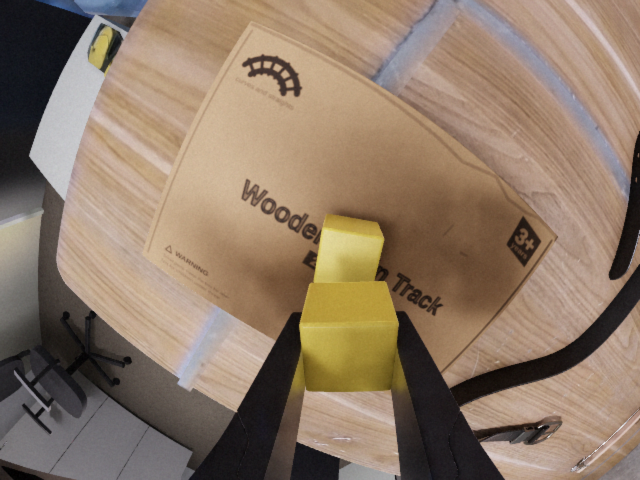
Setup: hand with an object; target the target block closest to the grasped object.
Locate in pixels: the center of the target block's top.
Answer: (348, 261)
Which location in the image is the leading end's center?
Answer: (348, 314)
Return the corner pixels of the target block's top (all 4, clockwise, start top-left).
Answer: (322, 226), (385, 237), (371, 294), (312, 284)
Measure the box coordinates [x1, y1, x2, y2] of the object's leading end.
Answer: [309, 280, 386, 343]
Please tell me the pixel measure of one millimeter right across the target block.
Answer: 2.5
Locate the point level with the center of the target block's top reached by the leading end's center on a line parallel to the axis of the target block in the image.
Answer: (347, 282)
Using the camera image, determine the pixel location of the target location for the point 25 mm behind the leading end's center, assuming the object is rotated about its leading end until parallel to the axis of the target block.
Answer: (348, 362)
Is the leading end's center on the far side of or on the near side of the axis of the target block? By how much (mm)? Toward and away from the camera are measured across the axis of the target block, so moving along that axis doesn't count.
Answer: far side, 9.6 mm
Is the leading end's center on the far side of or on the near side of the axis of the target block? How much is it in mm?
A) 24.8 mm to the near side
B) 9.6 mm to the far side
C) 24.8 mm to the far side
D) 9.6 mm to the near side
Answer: B
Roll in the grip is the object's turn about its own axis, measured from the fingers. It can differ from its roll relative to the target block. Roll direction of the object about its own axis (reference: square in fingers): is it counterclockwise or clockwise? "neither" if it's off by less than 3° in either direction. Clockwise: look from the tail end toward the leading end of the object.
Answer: neither
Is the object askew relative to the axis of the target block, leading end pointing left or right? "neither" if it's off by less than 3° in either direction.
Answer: neither
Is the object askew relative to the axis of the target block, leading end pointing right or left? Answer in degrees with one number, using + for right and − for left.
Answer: -1
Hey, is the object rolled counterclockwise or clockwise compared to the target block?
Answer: counterclockwise
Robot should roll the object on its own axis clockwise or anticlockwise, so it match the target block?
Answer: clockwise
